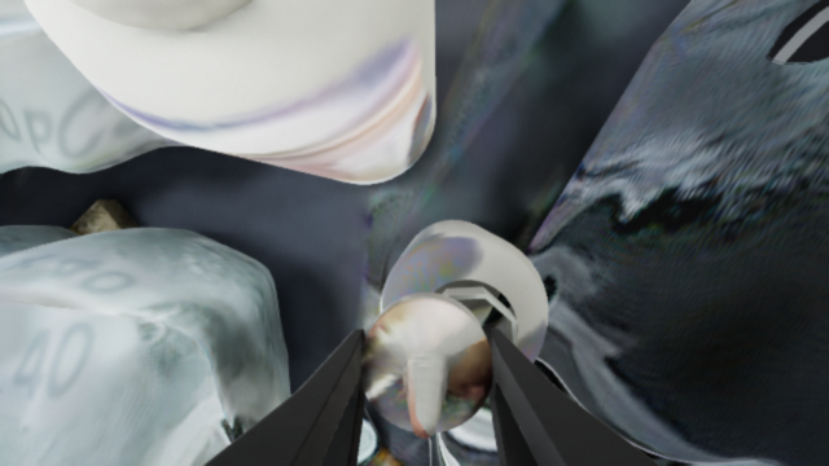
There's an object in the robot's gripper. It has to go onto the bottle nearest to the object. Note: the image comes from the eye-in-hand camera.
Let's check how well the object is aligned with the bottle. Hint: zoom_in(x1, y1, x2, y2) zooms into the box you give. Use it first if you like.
zoom_in(230, 166, 530, 466)
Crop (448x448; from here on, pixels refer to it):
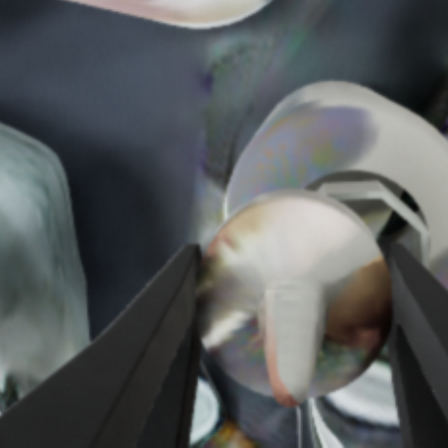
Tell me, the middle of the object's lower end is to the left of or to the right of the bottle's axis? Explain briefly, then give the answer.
Leading end at (293, 276), bottle at (358, 261)
Gap along the axis ≈ 2.8 mm
Pushed straight on, it lands at (293, 270)
Its miss has a component of 65.2 px to the left
Scale that way ≈ 4.74 px/mm
Offset = 65.2 / 4.74 = 13.8 mm
Final answer: Left
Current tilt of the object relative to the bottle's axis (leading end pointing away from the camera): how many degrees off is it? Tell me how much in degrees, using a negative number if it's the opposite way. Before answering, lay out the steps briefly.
If it were straight, the object would be seen about 23° from end-on
It's seen about 21° from end-on
Its rear end leans 23 - 21 = 2° nearer to the camera, so its leading end points further from the camera
Final answer: 2
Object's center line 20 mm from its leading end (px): (292, 319)
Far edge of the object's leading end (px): (301, 363)
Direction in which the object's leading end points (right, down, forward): [0.04, -0.05, 1.00]
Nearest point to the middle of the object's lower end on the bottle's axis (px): (359, 266)
